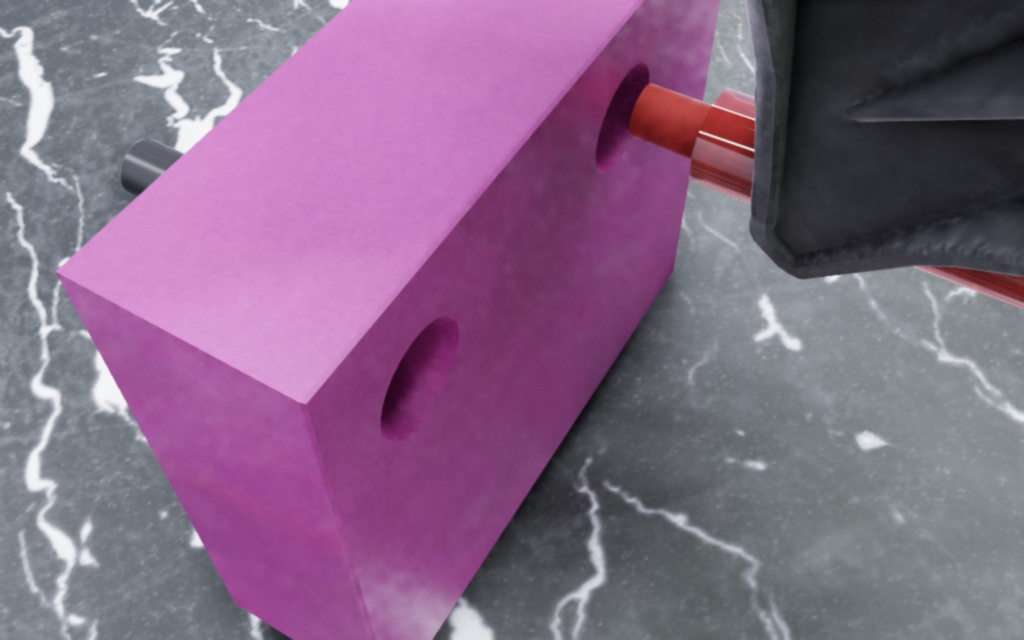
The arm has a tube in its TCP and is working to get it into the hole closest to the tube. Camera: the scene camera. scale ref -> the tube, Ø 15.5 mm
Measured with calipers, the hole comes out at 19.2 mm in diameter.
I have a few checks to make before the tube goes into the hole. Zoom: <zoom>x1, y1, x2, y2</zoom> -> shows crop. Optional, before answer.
<zoom>500, 0, 780, 280</zoom>
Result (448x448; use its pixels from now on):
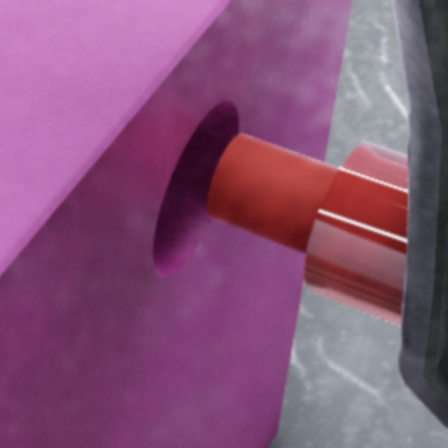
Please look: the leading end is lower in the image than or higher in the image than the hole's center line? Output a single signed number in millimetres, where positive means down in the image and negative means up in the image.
-2.4
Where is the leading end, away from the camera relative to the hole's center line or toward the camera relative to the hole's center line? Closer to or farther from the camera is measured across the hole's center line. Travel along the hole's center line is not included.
toward
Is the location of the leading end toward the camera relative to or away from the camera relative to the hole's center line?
toward
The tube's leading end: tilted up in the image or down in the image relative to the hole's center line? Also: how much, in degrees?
0.6° down
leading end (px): (227, 176)
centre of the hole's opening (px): (196, 190)
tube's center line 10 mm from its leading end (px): (317, 209)
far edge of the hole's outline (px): (221, 199)
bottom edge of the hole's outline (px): (162, 277)
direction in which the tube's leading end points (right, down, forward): [-0.86, -0.40, 0.33]
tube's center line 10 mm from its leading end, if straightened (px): (317, 210)
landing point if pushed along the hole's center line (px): (197, 164)
